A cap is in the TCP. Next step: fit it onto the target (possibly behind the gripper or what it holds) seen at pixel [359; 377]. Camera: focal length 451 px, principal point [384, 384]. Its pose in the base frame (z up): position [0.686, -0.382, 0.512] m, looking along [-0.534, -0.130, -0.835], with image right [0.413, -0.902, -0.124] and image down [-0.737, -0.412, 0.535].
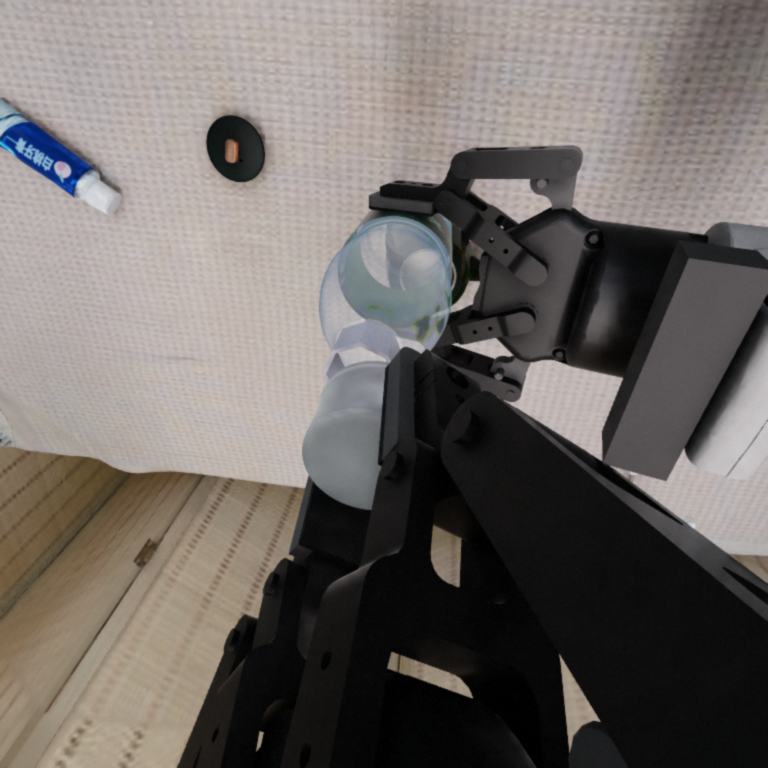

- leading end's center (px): [379, 413]
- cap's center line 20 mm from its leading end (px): [365, 461]
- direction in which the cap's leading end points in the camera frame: [0.16, -0.53, 0.83]
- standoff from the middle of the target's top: 31.5 mm
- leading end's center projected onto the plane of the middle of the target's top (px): [391, 358]
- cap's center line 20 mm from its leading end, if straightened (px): [368, 461]

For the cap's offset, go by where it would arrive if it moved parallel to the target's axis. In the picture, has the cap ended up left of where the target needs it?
No

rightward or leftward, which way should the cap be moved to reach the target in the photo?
leftward

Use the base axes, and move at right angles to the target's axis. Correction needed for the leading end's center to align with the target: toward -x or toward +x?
-x

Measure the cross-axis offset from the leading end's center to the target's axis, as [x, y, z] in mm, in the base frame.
[-12.4, 6.7, 0.0]

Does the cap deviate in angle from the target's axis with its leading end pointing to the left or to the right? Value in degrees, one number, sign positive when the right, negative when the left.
2

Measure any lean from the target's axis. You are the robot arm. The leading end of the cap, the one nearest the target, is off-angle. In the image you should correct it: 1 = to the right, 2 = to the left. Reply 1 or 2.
2

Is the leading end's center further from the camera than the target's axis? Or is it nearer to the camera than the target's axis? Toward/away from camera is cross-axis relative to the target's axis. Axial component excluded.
nearer

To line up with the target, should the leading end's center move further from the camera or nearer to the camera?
further

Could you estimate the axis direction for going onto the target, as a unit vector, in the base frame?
[0.00, 0.00, -1.00]
